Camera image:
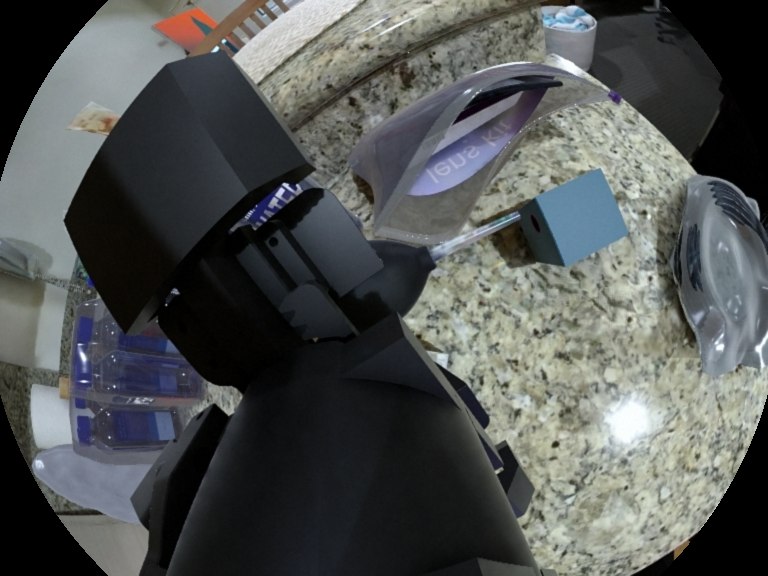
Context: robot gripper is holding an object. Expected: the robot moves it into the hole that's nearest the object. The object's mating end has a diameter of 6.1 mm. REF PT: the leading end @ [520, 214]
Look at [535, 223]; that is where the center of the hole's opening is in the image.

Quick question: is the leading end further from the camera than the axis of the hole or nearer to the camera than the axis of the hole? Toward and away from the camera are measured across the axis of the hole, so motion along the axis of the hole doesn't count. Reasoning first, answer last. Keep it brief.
Leading end at [520, 214], hole at [535, 223]
Gap along the axis ≈ 6.8 mm
Pushed straight in, it lands at [530, 209]
Its miss has a component of 1.8 px nearer to the camera
Scale that way ≈ 0.47 px/mm
Offset = 1.8 / 0.47 = 3.8 mm
Answer: Nearer

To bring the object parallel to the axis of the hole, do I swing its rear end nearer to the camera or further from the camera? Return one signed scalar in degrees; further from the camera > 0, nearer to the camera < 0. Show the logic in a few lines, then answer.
If it were straight, the object would be seen about 76° from end-on
It's seen about 75° from end-on
Its rear end leans 76 - 75 = 1° nearer to the camera, so its leading end points further from the camera
Answer: 1

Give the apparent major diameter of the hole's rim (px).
19 px

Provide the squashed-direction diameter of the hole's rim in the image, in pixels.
5 px

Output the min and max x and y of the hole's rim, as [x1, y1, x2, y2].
[530, 214, 540, 232]

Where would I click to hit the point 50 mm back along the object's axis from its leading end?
[440, 252]

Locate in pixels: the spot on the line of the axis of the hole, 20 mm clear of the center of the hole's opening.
[505, 238]

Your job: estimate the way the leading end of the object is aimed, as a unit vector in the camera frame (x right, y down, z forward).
[0.86, -0.41, -0.30]

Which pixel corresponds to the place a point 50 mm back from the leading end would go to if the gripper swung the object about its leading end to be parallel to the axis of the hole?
[440, 252]
